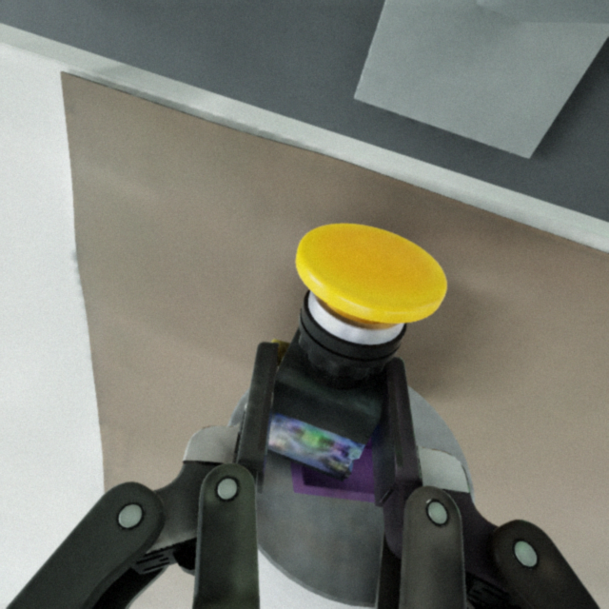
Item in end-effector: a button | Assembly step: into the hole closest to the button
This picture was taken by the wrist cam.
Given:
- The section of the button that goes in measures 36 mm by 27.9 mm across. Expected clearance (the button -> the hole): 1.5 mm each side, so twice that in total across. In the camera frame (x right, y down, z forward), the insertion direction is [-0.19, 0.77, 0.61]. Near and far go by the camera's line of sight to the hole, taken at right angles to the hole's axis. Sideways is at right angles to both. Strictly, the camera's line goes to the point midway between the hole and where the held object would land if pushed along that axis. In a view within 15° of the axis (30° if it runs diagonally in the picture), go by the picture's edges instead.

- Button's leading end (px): [312, 432]
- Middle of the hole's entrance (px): [351, 449]
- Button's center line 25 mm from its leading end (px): [327, 390]
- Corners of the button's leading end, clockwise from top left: [281, 389], [362, 419], [349, 484], [254, 447]
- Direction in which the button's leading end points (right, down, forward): [-0.18, 0.77, 0.61]
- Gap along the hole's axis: 1.3 mm
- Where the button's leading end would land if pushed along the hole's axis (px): [311, 434]
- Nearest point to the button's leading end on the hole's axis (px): [352, 447]
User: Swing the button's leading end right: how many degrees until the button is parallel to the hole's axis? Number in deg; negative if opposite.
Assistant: 0
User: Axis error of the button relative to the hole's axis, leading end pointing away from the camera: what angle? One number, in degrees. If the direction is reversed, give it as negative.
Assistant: 0
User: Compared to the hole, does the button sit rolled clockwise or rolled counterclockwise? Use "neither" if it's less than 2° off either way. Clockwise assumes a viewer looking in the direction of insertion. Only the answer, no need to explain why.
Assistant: Clockwise
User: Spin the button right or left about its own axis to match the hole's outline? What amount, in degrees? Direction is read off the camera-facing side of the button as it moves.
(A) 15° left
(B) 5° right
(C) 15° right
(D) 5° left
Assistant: C
